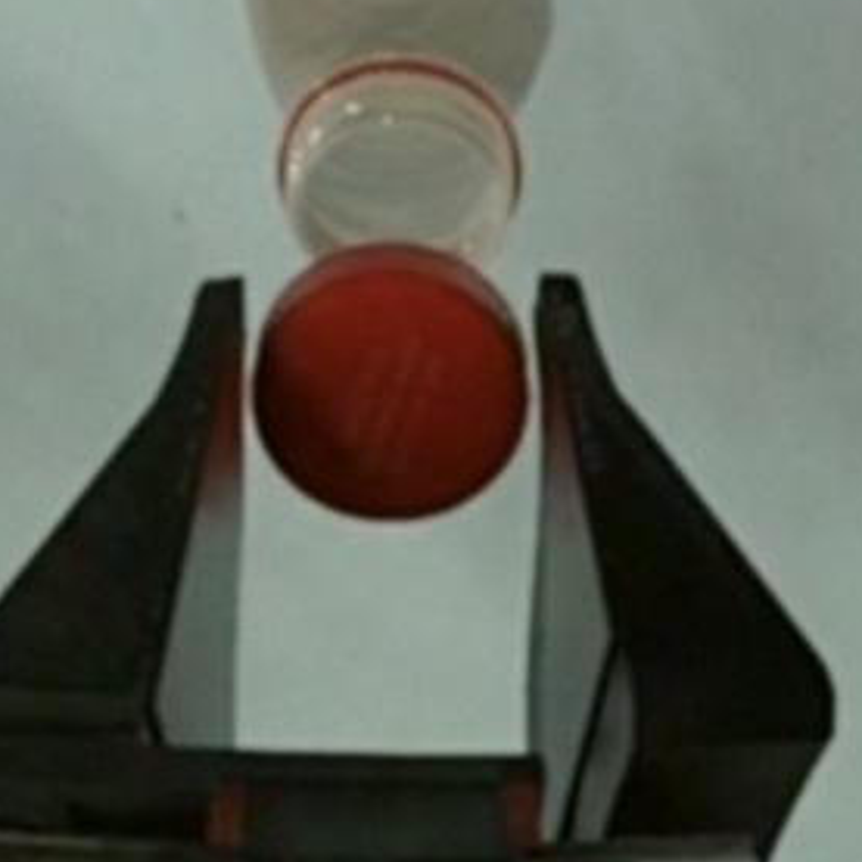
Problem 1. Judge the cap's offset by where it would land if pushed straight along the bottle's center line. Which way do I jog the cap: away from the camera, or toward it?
toward

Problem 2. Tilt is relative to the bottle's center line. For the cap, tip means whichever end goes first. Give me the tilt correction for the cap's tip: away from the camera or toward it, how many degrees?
Toward the camera, 13°

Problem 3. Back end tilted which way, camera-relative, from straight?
Toward the camera.

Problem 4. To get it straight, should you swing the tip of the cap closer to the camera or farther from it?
closer
